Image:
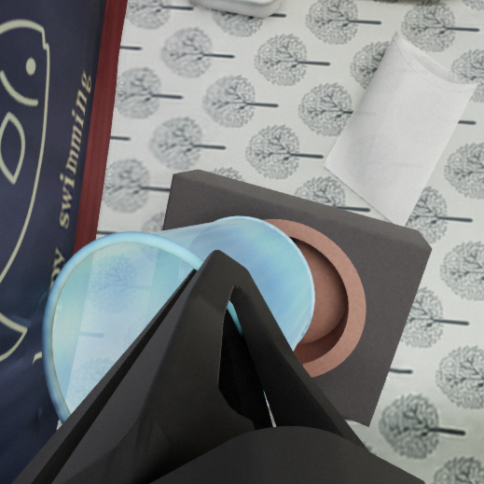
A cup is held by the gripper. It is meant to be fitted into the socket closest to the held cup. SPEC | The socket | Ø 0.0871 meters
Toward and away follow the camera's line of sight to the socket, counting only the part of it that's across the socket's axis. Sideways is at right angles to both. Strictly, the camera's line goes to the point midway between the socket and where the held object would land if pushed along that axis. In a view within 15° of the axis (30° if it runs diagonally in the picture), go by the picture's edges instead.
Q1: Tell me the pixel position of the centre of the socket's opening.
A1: [277, 301]
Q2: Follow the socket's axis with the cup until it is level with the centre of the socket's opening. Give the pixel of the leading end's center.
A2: [252, 273]
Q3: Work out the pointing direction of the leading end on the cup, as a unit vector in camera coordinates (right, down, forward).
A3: [0.39, -0.02, 0.92]
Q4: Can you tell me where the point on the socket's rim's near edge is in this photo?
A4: [310, 245]
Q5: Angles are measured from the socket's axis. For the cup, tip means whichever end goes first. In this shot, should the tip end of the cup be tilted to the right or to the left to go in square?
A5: It should be tilted to the left.
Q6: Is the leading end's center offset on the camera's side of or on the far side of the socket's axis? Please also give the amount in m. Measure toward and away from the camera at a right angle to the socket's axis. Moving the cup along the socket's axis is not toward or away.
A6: camera's side, 0.0069 m
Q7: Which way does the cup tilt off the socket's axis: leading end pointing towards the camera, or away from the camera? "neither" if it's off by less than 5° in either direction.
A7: neither
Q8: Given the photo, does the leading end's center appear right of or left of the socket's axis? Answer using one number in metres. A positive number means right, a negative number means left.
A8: -0.0221
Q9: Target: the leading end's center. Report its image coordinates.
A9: [242, 288]
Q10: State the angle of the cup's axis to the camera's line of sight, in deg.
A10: 27°
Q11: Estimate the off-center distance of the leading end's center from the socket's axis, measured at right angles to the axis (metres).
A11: 0.0231 m
